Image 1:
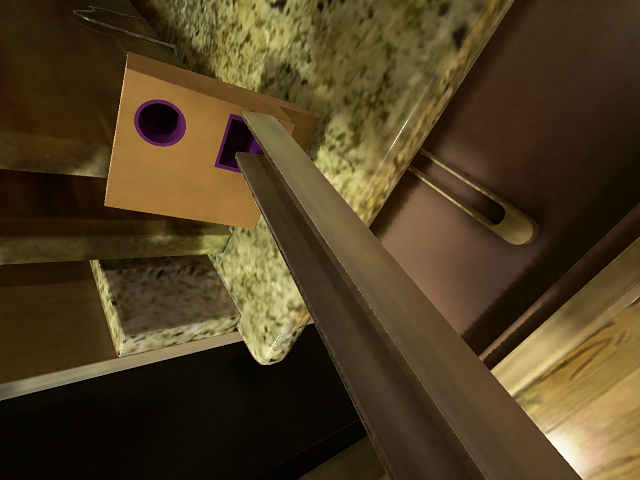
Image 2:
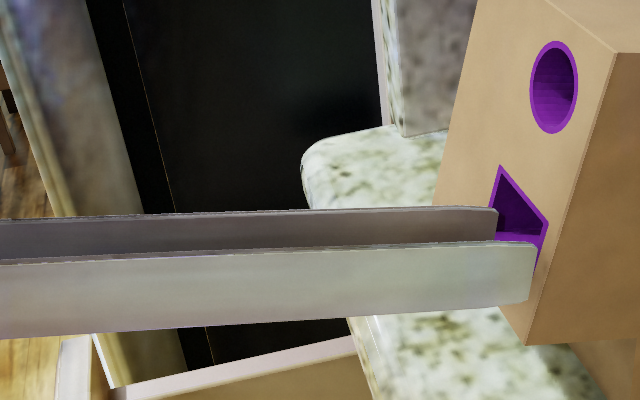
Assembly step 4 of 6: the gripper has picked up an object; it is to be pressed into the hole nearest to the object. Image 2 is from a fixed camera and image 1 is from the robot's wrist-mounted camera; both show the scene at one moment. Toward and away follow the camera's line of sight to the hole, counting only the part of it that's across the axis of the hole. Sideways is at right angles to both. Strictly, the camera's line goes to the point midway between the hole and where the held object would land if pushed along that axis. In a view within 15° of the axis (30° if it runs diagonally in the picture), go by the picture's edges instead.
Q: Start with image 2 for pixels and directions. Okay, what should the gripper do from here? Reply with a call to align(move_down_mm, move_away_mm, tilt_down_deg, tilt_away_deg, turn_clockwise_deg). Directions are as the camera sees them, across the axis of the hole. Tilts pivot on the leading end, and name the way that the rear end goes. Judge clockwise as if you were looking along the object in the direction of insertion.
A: align(-6.8, 5.9, 0, 0, 8)
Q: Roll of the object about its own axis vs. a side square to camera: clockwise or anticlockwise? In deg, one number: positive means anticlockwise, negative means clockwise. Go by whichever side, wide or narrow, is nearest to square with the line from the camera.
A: -28
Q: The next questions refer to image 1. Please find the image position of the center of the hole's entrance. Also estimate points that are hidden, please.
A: (242, 146)
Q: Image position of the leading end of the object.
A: (253, 135)
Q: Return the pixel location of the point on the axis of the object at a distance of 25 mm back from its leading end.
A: (265, 154)
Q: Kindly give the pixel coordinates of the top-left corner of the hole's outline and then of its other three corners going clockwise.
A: (232, 118), (267, 129), (252, 172), (218, 163)
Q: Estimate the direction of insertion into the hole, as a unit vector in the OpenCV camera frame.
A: [-0.37, -0.58, 0.73]
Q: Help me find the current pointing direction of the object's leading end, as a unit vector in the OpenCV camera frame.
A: [-0.37, -0.58, 0.73]
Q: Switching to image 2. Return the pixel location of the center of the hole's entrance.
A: (512, 227)
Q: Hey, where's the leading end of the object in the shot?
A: (510, 253)
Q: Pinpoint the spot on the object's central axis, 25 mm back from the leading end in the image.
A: (423, 257)
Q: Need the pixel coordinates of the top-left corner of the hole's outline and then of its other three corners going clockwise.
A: (501, 172), (543, 223), (524, 285), (485, 231)
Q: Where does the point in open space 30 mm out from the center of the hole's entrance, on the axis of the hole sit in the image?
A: (410, 231)
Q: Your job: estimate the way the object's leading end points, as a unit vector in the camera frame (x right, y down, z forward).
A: [0.96, -0.03, 0.28]
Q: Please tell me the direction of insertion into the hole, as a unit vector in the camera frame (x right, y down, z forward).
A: [0.96, -0.02, 0.28]
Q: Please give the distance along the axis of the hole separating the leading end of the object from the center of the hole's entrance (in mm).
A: 4
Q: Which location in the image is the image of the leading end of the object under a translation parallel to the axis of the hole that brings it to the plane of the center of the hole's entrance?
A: (524, 252)
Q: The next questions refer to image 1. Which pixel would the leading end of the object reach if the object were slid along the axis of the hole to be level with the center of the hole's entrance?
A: (251, 132)
